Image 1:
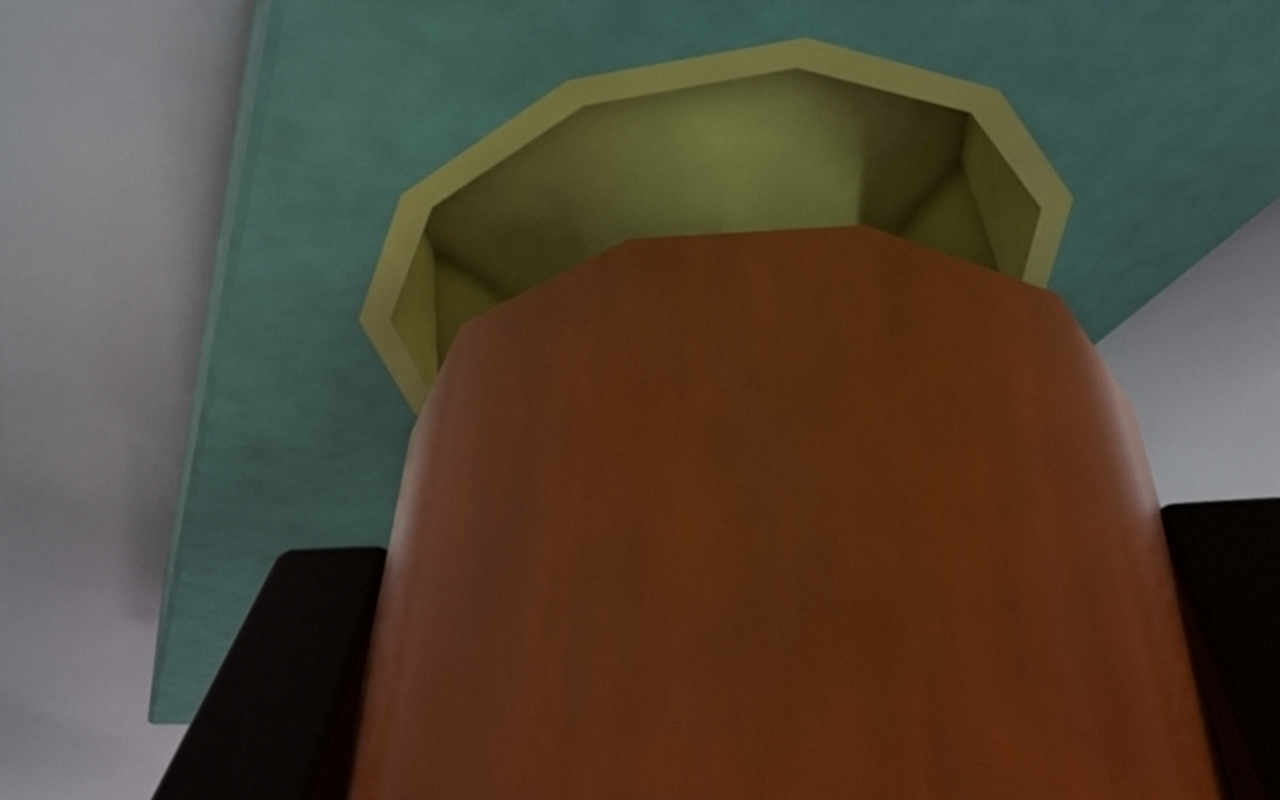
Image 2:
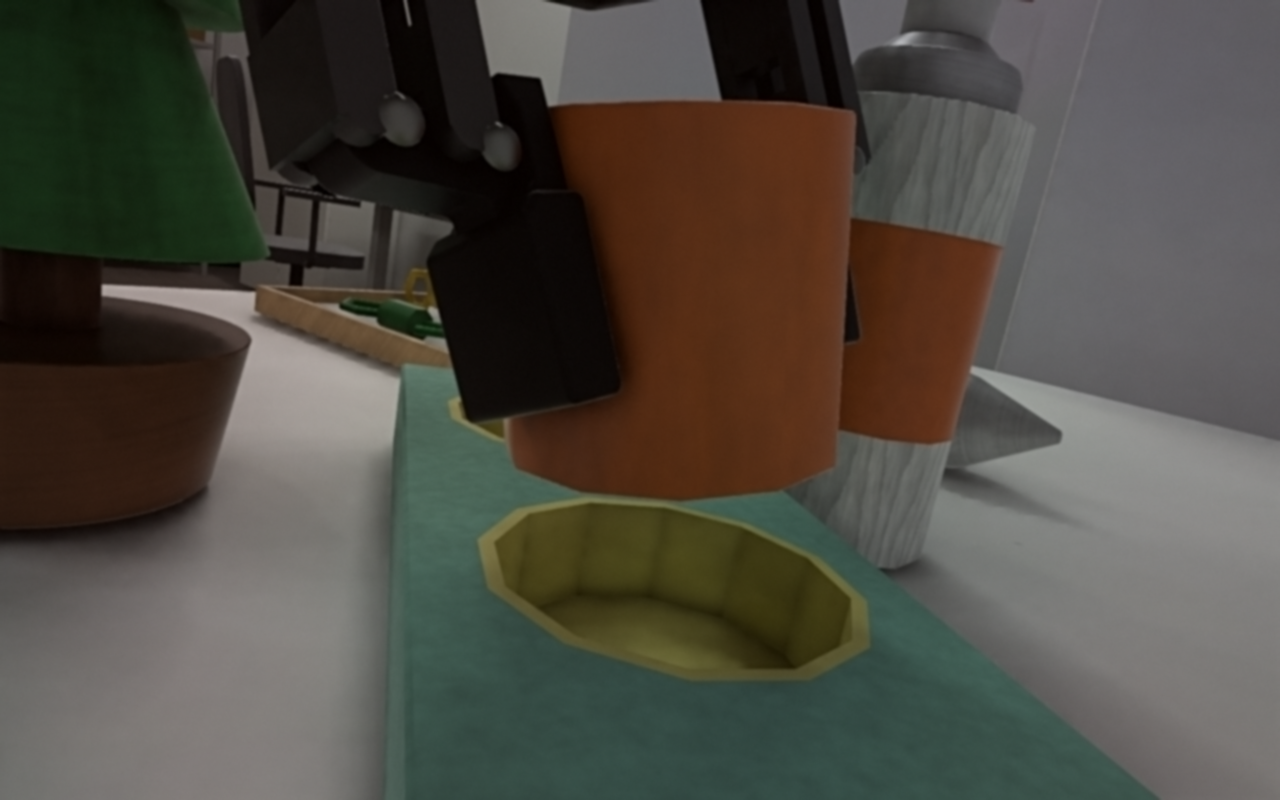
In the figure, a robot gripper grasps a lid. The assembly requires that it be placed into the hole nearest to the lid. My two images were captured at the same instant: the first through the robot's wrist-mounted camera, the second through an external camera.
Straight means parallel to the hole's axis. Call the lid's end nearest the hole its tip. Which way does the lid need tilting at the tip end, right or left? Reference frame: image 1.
Left

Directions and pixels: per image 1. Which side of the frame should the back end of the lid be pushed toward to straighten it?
Right

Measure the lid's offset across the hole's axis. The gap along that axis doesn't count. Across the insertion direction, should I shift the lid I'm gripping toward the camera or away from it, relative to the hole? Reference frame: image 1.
I should shift it away from the camera.

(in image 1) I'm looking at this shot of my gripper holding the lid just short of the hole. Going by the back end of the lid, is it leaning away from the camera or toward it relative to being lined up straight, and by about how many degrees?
Toward the camera, 7°

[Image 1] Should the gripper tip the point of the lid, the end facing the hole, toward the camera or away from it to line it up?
Toward the camera

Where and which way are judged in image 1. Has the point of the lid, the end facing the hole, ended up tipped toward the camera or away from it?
Away from it

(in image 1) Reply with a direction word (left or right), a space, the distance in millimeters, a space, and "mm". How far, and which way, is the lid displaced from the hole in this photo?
right 1.1 mm
